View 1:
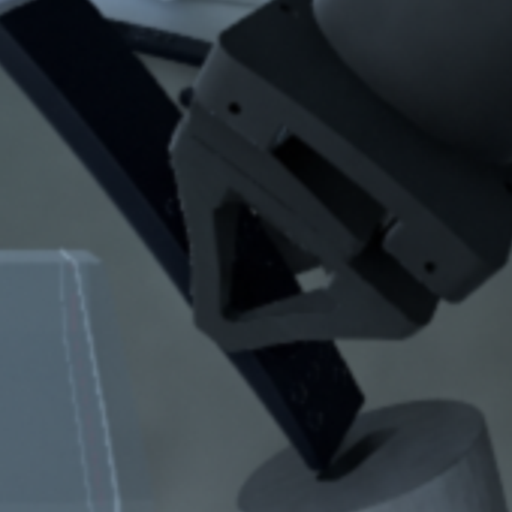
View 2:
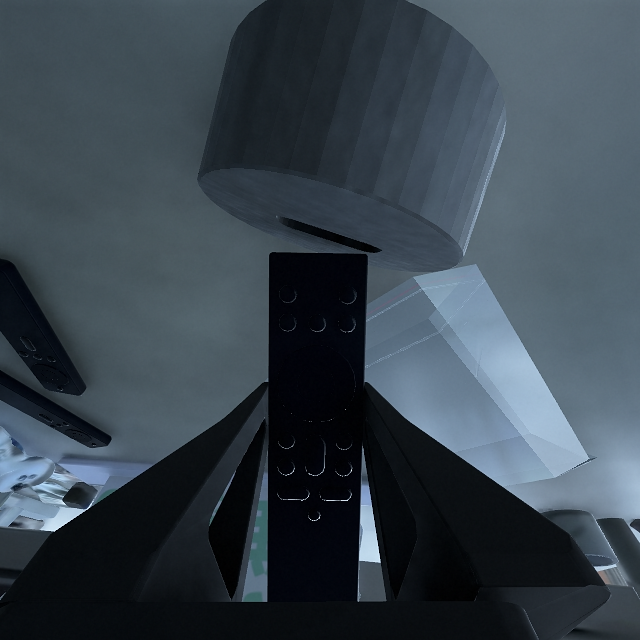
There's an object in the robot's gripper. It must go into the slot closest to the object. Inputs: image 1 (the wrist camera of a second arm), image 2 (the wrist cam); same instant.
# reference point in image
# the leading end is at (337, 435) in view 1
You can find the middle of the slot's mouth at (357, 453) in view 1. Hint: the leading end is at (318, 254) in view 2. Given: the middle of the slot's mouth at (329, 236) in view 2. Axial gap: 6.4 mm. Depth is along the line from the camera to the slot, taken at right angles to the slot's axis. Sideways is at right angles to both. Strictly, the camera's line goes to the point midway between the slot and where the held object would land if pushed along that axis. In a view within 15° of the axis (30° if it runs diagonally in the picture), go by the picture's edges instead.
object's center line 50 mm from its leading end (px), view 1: (264, 317)
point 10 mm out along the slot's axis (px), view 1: (348, 426)
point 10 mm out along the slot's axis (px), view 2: (321, 262)
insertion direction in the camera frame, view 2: [0.28, -0.96, -0.08]
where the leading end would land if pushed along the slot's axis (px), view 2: (323, 238)
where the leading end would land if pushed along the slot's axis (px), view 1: (343, 452)

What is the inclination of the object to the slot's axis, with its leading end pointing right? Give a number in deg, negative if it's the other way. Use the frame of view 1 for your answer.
9

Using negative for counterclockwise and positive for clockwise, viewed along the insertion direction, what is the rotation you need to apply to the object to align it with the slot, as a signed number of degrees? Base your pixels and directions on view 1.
+6°

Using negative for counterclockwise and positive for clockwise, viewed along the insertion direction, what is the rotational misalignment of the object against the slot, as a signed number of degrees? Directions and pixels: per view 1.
-6°

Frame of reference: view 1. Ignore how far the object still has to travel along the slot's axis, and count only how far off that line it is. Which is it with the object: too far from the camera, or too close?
Too far from the camera, 6.3 mm.

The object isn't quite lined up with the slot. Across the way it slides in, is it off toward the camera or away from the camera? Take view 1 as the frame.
away

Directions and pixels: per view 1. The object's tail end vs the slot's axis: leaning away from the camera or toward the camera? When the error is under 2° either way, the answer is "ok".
toward

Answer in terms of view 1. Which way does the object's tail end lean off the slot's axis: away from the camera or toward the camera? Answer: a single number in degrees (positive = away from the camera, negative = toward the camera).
-12

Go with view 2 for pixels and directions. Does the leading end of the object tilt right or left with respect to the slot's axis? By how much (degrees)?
left, 15°

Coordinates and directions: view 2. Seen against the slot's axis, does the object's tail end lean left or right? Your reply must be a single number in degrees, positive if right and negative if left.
15
